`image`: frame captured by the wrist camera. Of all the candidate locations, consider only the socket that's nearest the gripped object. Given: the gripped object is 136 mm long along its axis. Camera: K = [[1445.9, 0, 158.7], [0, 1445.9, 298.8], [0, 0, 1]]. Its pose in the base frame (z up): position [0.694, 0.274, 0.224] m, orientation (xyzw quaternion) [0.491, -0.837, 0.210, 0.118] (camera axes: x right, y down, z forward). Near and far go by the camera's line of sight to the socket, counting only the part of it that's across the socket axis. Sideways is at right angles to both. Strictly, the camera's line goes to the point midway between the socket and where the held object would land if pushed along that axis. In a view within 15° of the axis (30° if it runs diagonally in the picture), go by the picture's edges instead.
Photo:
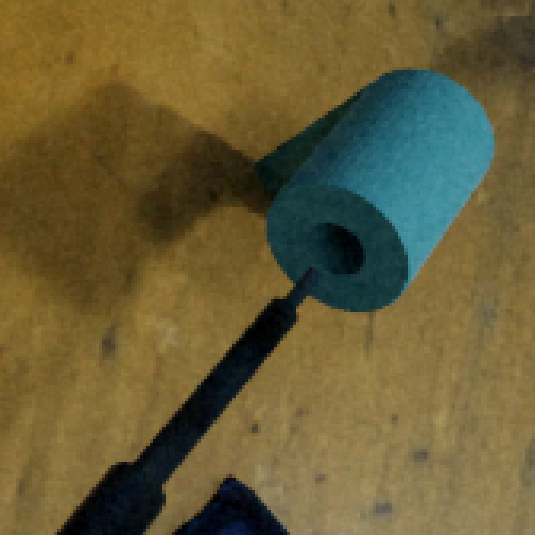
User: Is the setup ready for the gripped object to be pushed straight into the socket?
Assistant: Yes. It's lined up and straight, so push it straight in.
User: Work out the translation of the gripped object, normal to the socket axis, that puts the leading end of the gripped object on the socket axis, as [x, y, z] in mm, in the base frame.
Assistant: [-0.2, -0.1, 0.2]
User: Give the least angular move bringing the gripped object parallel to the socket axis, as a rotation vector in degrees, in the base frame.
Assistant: [1, 0, 1]
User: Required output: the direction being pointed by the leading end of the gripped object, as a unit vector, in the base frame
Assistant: [0.26, -0.95, -0.20]
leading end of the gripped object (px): (314, 274)
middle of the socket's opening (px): (335, 249)
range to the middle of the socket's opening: 21.3 cm
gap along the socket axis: 6.5 mm
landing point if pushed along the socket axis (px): (333, 248)
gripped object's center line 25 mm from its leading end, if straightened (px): (230, 383)
